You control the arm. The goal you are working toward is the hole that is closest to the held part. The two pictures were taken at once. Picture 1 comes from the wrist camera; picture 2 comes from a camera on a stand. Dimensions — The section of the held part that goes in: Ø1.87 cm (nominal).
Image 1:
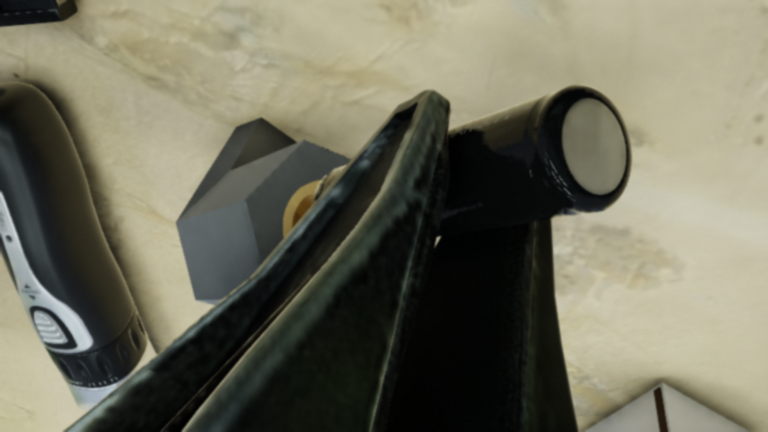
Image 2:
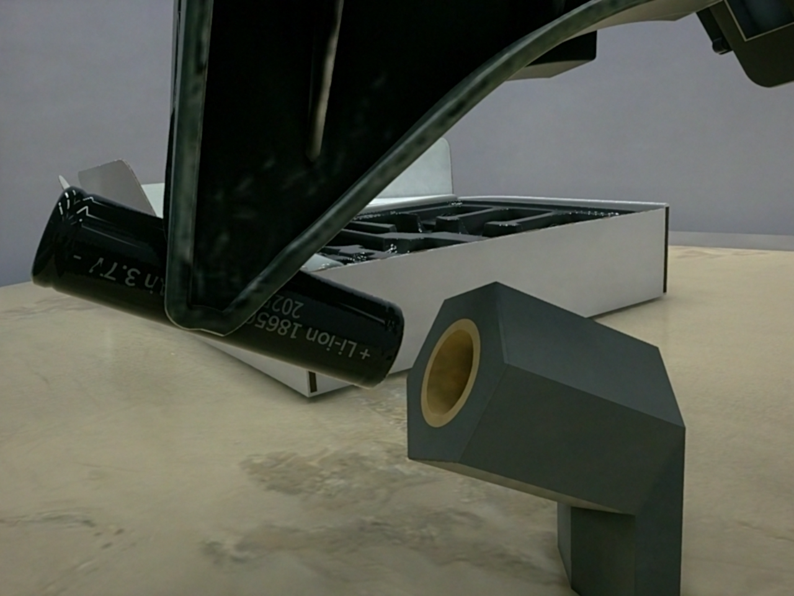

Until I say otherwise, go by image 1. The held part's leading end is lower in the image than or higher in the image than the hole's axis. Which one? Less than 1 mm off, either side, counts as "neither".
higher
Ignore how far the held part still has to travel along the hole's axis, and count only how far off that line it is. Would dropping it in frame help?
Yes
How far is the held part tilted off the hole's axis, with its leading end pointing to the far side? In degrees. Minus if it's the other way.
1
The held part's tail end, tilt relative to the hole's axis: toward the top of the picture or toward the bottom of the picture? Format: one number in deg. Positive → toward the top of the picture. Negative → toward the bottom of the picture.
0
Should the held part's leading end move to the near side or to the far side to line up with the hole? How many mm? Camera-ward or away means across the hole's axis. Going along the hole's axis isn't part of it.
5 mm to the far side
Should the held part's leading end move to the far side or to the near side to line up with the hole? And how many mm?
5 mm to the far side
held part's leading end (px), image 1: [346, 208]
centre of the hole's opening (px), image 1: [328, 230]
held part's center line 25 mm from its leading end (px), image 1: [415, 192]
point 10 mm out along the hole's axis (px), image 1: [350, 226]
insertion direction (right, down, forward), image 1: [-0.58, 0.11, 0.81]
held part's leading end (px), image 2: [387, 348]
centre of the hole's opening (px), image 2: [449, 372]
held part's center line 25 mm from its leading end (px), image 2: [274, 308]
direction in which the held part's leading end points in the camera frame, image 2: [0.87, 0.33, 0.35]
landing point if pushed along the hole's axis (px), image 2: [462, 374]
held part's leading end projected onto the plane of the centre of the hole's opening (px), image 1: [306, 218]
